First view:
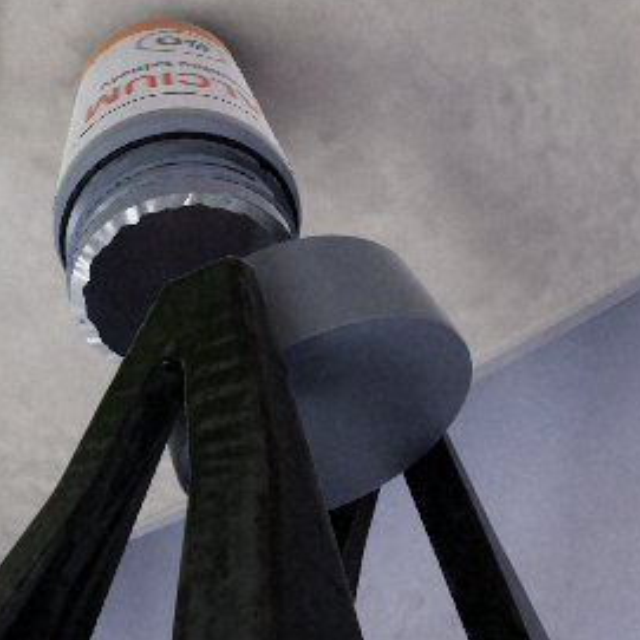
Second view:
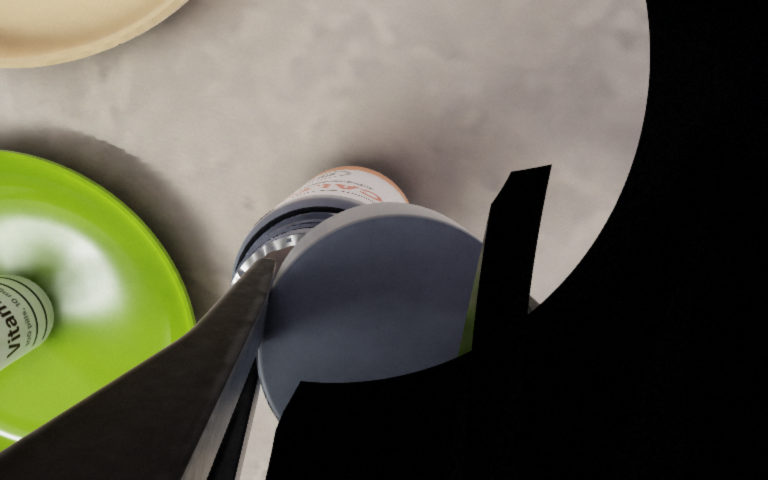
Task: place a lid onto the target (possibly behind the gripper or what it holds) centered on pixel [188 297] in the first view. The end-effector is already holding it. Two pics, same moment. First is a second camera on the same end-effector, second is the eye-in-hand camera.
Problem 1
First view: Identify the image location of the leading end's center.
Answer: (294, 356)
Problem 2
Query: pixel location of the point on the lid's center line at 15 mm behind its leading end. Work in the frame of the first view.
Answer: (328, 423)
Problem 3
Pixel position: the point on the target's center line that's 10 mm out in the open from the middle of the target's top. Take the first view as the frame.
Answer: (195, 337)
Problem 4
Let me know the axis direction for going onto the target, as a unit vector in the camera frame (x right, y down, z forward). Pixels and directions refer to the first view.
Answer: [-0.21, -0.66, 0.72]
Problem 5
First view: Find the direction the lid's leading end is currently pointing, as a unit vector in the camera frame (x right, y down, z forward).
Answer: [-0.33, -0.66, 0.68]
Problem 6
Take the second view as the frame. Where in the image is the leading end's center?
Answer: (387, 320)
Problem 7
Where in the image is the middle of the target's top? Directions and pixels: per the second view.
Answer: (313, 320)
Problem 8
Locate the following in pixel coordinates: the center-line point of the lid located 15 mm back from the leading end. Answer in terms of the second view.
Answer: (395, 347)
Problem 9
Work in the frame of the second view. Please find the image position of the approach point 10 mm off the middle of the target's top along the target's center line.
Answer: (306, 338)
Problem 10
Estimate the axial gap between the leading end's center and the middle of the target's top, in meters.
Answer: 0.0104 m
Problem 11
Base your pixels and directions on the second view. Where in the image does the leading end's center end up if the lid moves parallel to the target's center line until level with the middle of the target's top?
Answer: (389, 303)
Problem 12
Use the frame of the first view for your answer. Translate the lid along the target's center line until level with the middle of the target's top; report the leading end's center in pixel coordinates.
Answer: (280, 316)
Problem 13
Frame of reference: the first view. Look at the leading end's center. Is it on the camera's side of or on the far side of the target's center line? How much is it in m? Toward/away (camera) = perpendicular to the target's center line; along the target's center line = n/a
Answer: far side, 0.0095 m
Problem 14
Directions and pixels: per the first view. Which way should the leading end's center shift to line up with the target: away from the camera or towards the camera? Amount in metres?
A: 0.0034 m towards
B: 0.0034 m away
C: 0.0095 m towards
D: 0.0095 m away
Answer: C
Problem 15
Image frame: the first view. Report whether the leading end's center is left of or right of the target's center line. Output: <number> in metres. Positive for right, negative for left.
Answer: 0.0149
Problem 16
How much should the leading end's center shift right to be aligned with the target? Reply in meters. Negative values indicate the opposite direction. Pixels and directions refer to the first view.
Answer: -0.0149
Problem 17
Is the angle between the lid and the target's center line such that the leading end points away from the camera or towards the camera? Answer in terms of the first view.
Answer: towards
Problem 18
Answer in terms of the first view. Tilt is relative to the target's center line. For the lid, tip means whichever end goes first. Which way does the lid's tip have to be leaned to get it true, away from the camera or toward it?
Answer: Away
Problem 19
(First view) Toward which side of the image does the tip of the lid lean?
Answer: Left
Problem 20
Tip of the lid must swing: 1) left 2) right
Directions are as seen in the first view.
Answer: 2
